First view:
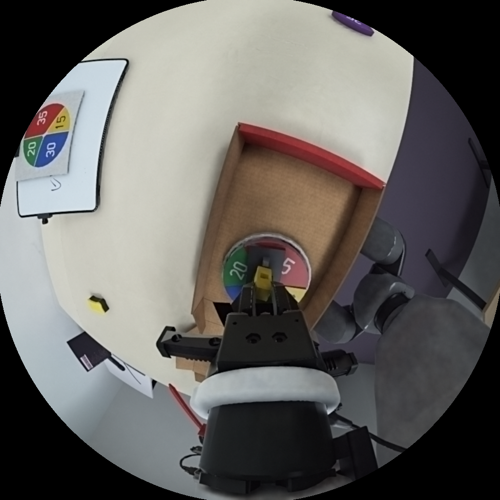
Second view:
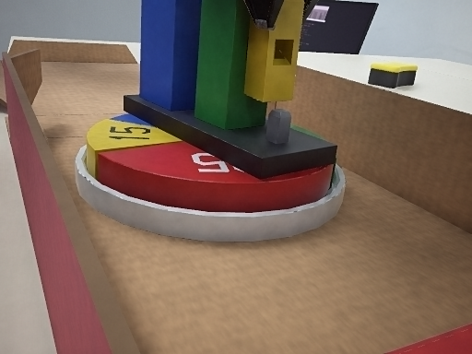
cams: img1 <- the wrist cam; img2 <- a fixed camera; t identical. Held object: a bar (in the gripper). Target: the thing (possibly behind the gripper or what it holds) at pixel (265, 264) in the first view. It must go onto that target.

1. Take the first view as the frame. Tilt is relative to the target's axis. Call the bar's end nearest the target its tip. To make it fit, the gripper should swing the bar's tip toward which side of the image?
Right

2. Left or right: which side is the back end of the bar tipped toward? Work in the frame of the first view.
Right

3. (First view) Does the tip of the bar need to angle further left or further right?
Further right

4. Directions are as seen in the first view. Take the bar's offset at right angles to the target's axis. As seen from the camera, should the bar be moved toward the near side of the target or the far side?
near

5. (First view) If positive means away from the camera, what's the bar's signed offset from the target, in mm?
+9.3 mm

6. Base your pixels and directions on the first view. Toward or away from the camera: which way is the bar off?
Away from the camera

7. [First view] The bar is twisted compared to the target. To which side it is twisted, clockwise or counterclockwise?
Clockwise

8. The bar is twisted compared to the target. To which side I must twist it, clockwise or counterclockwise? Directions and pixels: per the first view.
Counterclockwise

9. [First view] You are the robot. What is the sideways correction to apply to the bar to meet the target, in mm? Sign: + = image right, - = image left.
+1.9 mm

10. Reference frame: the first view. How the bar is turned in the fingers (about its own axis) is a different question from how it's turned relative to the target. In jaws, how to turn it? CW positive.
-19.0°
